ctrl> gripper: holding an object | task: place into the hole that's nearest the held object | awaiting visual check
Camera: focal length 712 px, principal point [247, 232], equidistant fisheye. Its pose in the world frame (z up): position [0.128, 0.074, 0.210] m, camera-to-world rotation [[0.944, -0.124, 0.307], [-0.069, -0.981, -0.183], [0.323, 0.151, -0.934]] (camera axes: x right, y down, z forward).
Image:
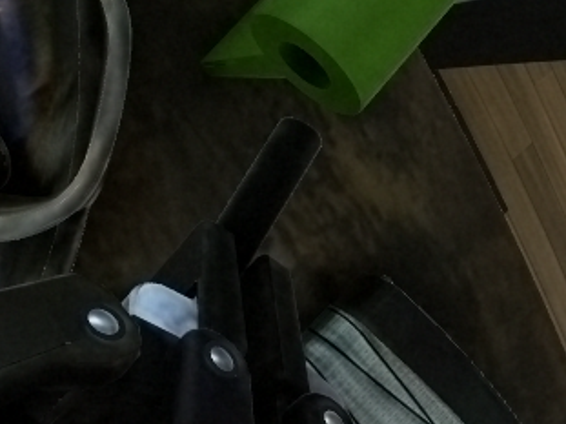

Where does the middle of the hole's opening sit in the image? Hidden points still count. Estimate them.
[303, 65]

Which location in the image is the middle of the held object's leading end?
[304, 126]

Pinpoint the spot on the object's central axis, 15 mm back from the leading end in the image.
[266, 187]

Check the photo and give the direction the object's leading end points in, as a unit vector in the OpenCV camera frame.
[0.53, -0.85, 0.07]

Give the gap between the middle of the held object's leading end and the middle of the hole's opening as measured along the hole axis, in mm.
11.2

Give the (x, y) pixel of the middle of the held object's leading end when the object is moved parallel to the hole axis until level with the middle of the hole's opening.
[338, 88]

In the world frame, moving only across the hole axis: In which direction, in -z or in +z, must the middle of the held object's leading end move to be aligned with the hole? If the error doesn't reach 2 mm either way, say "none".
-z

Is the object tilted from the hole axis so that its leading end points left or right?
left

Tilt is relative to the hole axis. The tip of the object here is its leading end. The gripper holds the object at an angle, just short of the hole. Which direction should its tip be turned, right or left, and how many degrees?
Right, 9 degrees

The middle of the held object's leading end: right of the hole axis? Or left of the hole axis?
right

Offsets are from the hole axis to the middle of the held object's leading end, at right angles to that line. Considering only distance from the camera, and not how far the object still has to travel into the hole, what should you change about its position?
Move it farther from the camera

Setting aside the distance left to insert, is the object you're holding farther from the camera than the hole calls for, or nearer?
Nearer

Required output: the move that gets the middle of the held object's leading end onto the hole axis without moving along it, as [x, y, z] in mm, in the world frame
[-4.9, 5.4, -6.0]

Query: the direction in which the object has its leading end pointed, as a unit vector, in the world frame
[0.62, 0.78, -0.03]
